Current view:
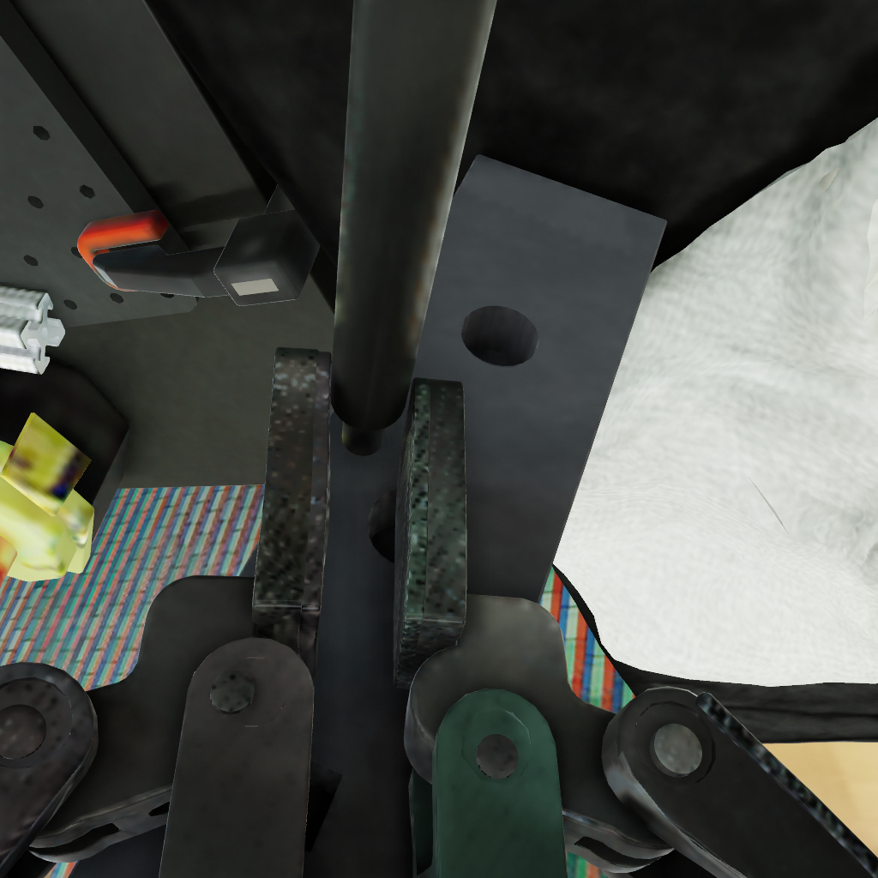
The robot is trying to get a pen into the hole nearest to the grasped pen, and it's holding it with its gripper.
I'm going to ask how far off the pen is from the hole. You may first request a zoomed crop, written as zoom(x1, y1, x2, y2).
zoom(110, 190, 530, 610)
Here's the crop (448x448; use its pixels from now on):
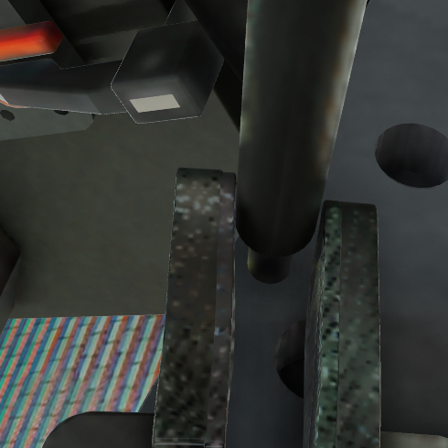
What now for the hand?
Swing the pen's tail end 9° away from the viewer, pivoting on its leading end. Shift the pen 9.7 mm to the right and 5.4 mm toward the viewer. Then guide it straight in.
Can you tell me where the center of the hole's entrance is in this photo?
(324, 358)
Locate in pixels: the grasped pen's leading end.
(269, 263)
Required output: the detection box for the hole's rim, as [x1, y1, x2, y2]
[274, 316, 373, 403]
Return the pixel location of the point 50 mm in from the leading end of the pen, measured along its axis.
(303, 28)
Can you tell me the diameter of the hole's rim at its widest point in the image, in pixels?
99 px
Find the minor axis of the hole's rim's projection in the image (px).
86 px
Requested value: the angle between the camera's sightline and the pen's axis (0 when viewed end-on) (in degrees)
25°
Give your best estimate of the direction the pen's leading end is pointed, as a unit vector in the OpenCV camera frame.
[-0.14, 0.42, 0.90]
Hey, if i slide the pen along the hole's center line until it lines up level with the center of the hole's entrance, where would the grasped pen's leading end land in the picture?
(264, 316)
